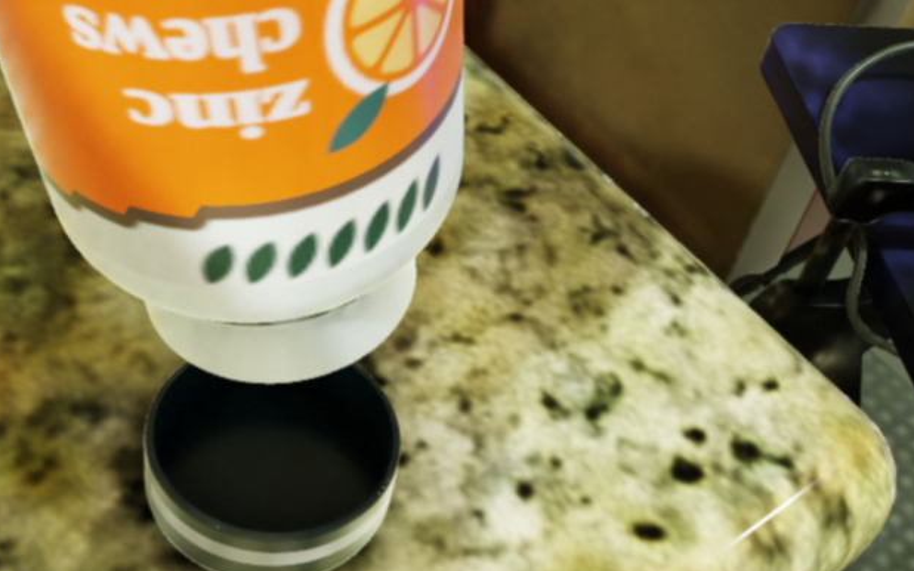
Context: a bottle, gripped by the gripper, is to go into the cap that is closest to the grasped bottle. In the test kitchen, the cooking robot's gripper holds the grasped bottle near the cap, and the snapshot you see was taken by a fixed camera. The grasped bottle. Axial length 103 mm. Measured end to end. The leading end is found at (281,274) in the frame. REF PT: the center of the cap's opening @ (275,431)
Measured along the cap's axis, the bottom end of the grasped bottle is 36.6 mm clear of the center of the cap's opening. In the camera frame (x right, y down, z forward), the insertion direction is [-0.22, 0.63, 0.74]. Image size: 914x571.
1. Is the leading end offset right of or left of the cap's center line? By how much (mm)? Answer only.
1.6 mm left

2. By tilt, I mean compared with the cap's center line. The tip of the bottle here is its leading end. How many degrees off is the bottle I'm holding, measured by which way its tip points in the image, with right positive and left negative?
10°

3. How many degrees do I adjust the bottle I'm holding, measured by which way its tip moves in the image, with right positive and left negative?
-10°

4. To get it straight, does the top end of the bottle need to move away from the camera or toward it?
Away

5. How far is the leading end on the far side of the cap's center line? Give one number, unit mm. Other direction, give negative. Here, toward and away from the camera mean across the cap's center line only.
-0.2

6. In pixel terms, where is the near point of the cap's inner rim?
(265,532)

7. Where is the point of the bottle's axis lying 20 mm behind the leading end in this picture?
(263,171)

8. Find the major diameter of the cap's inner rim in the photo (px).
240

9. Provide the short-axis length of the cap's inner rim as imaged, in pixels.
190

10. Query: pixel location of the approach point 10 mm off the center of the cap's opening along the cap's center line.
(280,393)

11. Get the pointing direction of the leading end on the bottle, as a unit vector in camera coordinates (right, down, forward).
[-0.05, 0.60, 0.80]

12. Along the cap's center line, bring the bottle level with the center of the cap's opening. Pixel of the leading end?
(265,431)
